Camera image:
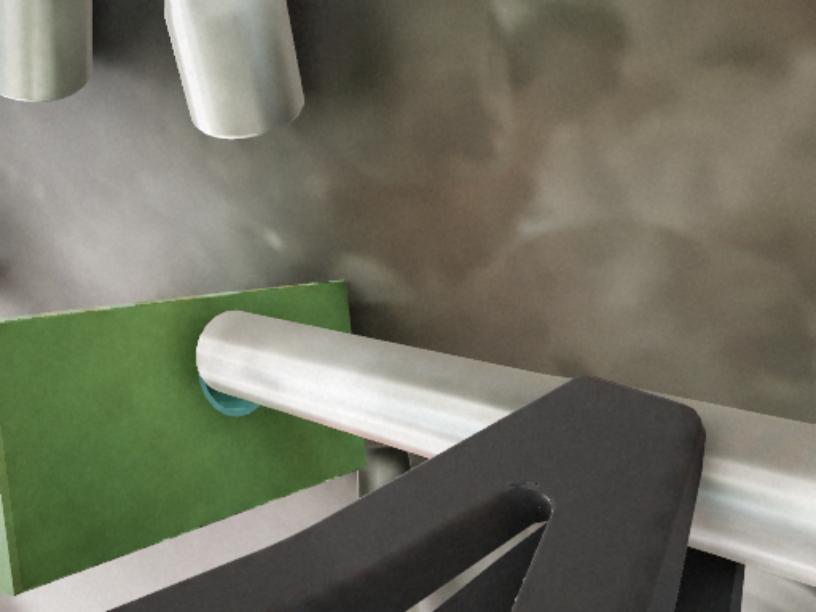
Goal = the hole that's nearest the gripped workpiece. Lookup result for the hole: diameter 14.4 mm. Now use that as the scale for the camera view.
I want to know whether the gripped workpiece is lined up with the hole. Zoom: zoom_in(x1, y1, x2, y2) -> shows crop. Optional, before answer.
zoom_in(30, 100, 450, 520)
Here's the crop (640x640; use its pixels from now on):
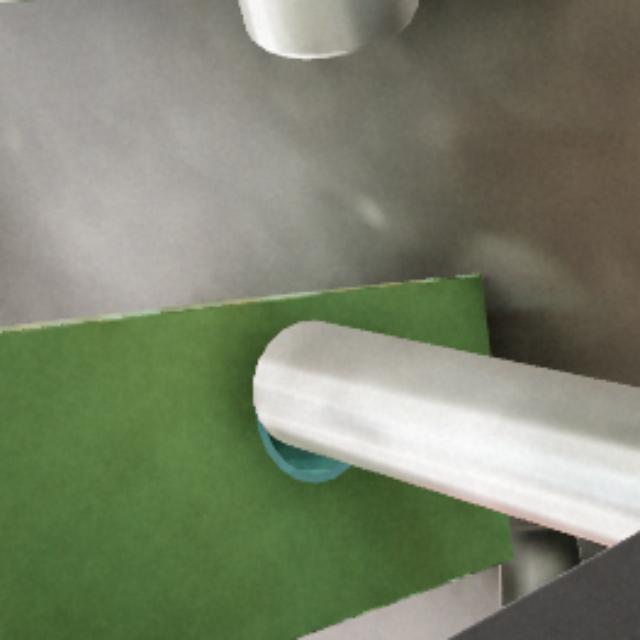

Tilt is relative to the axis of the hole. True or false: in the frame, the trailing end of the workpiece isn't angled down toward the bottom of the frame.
False

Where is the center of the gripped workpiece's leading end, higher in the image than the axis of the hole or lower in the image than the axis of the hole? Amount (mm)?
2 mm higher

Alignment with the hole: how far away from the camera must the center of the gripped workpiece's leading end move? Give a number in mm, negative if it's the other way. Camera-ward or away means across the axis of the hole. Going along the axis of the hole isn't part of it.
6

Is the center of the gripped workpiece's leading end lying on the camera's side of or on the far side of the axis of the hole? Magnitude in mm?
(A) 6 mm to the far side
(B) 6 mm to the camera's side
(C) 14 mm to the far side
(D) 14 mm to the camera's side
B

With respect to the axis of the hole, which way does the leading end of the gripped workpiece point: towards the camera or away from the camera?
Away

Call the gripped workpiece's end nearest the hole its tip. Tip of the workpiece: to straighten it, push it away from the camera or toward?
Toward
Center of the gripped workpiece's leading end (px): x=299, y=381
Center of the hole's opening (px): x=316, y=404
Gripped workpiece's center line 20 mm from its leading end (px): x=425, y=414
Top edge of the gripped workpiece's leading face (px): x=303, y=318
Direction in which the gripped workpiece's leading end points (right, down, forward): [-0.70, -0.12, 0.70]
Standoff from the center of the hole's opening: 4 mm
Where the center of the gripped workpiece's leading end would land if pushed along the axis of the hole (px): x=274, y=382
